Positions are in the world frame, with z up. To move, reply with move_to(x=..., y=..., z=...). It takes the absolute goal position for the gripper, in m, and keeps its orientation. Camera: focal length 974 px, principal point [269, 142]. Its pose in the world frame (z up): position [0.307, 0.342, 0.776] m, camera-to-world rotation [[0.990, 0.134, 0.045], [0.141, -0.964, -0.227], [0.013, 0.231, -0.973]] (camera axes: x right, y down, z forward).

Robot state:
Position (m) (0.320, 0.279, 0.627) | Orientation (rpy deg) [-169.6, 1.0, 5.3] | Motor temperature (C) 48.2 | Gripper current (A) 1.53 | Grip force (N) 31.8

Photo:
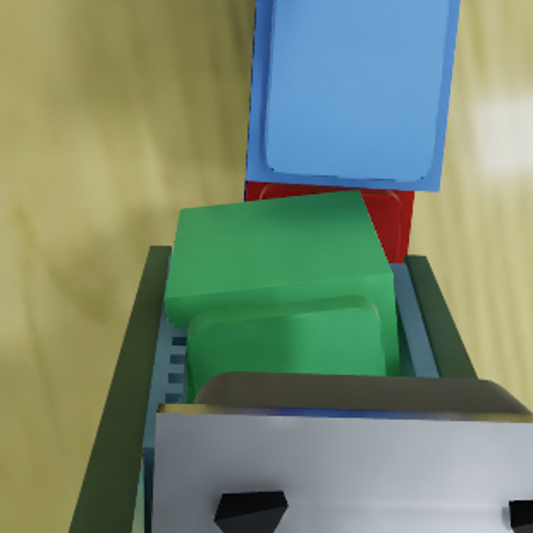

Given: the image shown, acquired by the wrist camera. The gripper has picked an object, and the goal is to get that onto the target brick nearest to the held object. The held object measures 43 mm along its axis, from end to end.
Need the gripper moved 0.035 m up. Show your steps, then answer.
Now at (0.320, 0.279, 0.627)
Move by (0.000, 0.000, 0.035)
x: 0.320 + 0.000 = 0.320
y: 0.279 + 0.000 = 0.279
z: 0.627 + 0.035 = 0.662
Answer: move_to(x=0.320, y=0.279, z=0.662)
